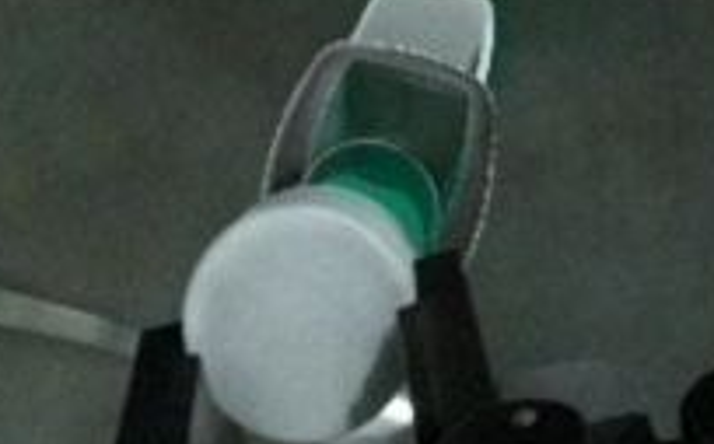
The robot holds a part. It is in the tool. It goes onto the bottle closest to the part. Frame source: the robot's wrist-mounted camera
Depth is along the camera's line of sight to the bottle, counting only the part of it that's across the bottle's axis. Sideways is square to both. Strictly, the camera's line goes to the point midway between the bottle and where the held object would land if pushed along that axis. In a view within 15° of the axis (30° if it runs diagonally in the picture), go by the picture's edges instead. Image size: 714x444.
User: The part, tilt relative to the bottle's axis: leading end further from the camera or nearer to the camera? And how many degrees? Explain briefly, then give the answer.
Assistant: If it were straight, the part would be seen about 19° from end-on
It's seen about 11° from end-on
Its rear end leans 19 - 11 = 8° nearer to the camera, so its leading end points further from the camera
So: Further, 8 degrees
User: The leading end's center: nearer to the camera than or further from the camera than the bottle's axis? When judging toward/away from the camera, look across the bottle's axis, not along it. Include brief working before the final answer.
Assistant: Leading end at [318, 293], bottle at [357, 239]
Gap along the axis ≈ 48.3 mm
Pushed straight on, it lands at [362, 187]
Its miss has a component of 50.1 px nearer to the camera
Scale that way ≈ 7.12 px/mm
Offset = 50.1 / 7.12 = 7.0 mm
So: Nearer
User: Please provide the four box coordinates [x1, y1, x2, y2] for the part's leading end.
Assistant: [211, 184, 427, 403]
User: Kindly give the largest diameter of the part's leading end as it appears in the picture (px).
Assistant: 220 px
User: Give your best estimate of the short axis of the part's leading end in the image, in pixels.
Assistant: 215 px
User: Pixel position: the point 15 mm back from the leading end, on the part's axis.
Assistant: [302, 319]
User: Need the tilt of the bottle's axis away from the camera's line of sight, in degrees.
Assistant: 16 degrees
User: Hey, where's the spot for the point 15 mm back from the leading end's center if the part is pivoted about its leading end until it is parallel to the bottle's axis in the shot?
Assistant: [300, 339]
